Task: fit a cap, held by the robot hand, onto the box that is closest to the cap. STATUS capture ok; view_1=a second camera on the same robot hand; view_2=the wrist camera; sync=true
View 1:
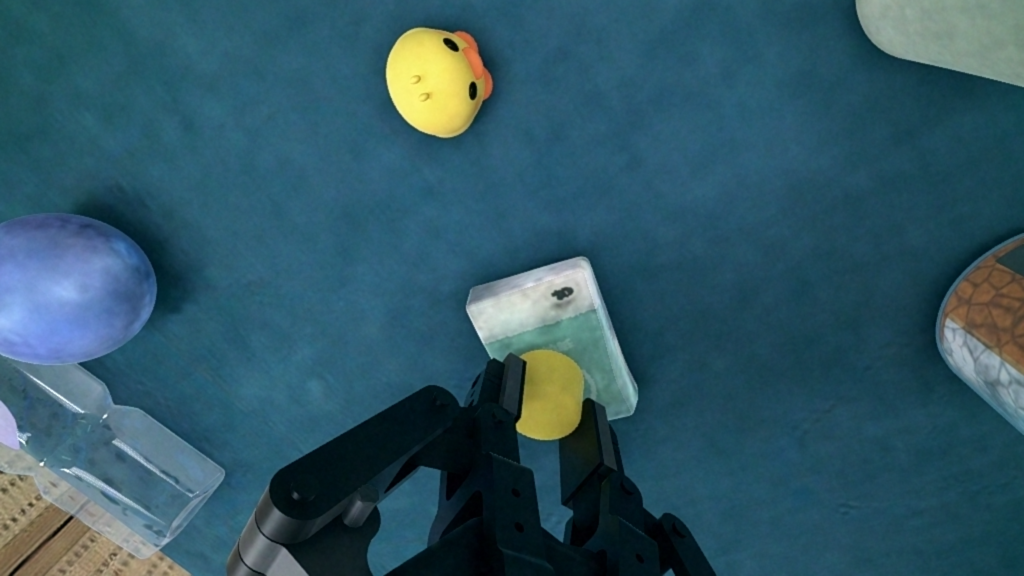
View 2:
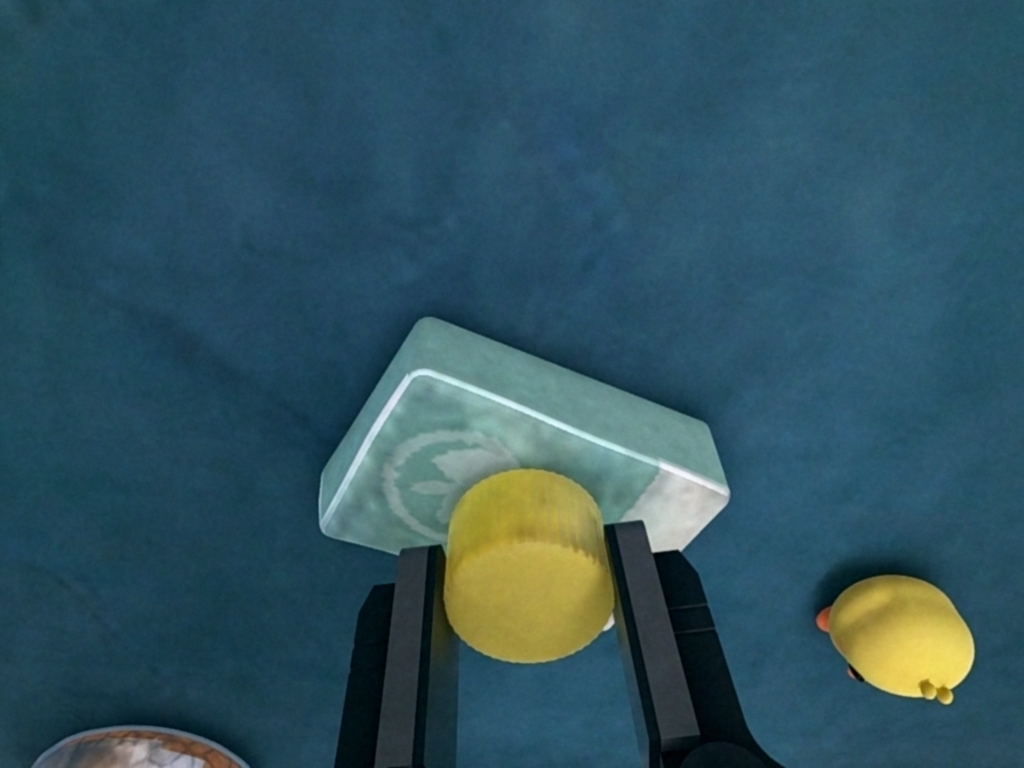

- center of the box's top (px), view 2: (524,522)
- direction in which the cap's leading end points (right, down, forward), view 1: [0.17, -0.53, 0.83]
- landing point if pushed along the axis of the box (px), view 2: (524,508)
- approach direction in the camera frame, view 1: [0.13, -0.45, 0.88]
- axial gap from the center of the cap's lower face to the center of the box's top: 6 mm
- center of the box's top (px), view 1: (553,363)
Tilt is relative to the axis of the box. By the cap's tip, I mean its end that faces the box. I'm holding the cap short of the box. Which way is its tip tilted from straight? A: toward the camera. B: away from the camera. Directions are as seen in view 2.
B
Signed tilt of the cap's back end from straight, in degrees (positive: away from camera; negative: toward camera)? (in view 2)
-6°
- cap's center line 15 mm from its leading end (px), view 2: (528,587)
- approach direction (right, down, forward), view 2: [-0.04, -0.56, 0.83]
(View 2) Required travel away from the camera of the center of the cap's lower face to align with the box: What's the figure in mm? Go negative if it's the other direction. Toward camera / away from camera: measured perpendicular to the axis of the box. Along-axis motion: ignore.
+4
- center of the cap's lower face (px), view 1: (546,378)
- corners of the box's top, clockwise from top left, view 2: (412,364), (736,500), (606,635), (316,543)
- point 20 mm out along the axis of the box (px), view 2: (530,602)
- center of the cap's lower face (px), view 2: (526,530)
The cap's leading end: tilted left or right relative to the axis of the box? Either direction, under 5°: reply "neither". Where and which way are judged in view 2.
neither
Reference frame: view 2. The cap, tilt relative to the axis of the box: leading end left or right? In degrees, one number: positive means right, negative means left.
+1
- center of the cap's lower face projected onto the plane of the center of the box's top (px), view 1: (547,369)
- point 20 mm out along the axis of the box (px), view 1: (551,394)
